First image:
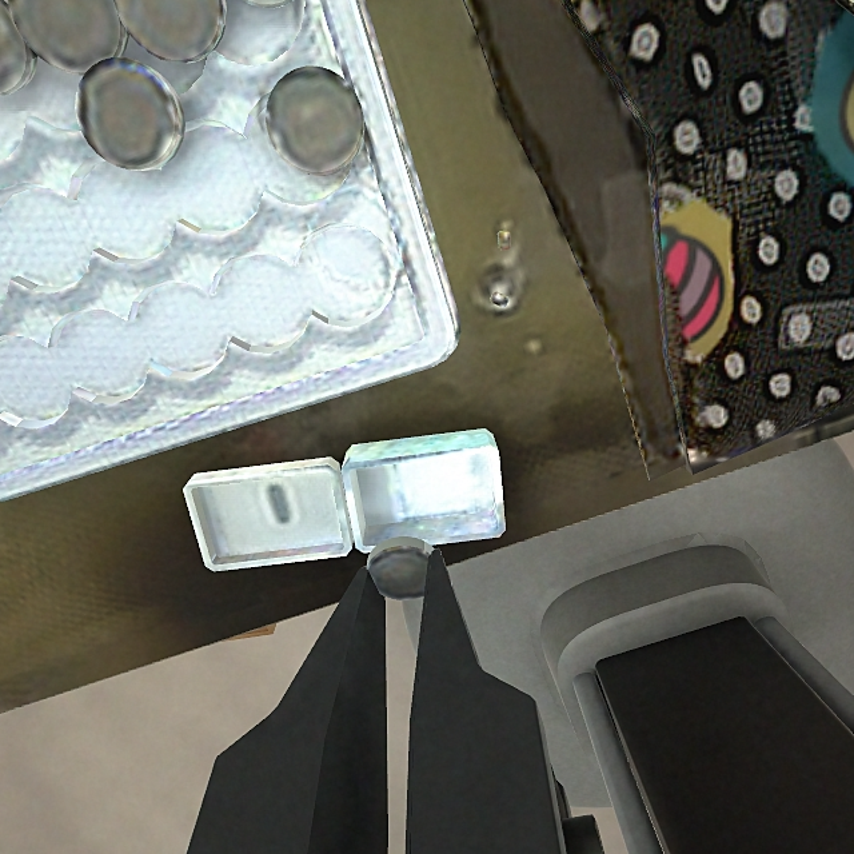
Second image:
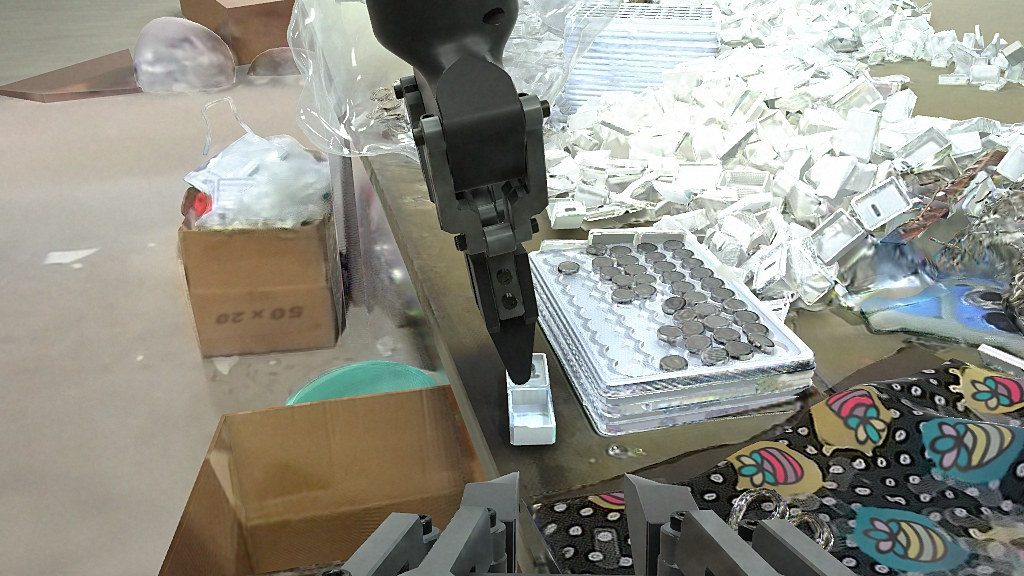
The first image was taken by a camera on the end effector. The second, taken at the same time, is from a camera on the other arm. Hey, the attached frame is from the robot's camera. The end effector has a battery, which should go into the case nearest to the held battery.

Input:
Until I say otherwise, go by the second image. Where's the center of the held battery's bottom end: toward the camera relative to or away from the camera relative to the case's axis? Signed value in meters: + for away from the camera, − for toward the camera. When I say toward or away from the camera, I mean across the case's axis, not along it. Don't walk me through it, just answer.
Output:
0.004

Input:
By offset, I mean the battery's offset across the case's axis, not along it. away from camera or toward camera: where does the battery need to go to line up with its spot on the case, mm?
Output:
toward camera, 4 mm

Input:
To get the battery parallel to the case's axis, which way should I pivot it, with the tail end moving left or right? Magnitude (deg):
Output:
right, 11°

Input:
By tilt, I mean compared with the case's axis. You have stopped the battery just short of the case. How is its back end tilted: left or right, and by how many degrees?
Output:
Left, 11°
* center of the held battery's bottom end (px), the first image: (404, 560)
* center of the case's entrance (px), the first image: (425, 500)
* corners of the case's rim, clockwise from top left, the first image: (348, 469), (491, 451), (498, 531), (362, 547)
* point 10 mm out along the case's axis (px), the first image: (426, 529)
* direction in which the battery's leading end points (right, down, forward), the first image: [-0.01, -0.52, 0.85]
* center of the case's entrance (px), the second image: (531, 407)
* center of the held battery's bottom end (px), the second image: (522, 375)
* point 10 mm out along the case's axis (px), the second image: (531, 386)
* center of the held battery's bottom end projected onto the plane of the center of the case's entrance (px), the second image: (522, 401)
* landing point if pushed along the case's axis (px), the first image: (405, 520)
